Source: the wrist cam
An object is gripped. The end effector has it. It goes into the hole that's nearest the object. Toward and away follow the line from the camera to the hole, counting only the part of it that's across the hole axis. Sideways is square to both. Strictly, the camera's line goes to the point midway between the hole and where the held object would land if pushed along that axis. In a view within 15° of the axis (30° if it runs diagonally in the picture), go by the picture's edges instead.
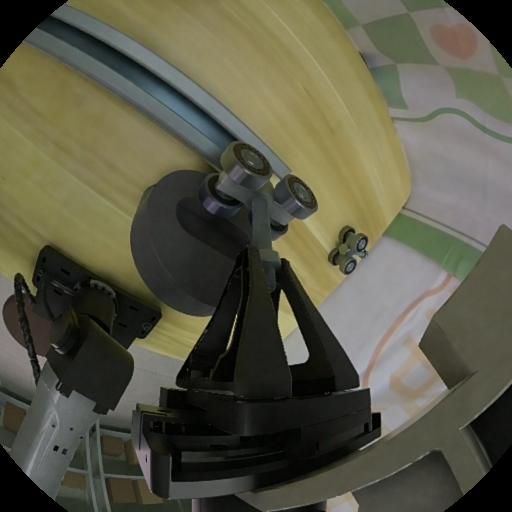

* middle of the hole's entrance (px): (218, 231)
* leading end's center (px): (242, 211)
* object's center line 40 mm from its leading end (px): (273, 181)
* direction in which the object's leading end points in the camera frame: [-0.59, 0.42, 0.69]
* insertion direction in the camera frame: [-0.74, 0.37, 0.57]
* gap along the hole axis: 20 mm
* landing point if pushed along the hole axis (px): (226, 223)
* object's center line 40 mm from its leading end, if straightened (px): (280, 186)
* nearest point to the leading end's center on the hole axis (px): (235, 220)
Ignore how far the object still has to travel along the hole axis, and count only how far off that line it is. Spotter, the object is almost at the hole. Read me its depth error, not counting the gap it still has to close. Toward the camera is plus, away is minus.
-15 mm
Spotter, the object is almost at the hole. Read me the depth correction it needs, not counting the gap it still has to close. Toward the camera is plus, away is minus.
+15 mm
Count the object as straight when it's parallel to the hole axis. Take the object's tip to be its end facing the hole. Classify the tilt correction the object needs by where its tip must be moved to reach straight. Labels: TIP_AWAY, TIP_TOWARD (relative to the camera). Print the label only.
TIP_TOWARD
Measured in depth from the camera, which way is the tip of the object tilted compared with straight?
Away from the camera
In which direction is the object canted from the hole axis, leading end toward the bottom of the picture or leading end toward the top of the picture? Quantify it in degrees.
down, 8°
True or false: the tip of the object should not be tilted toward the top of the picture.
False
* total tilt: 11°
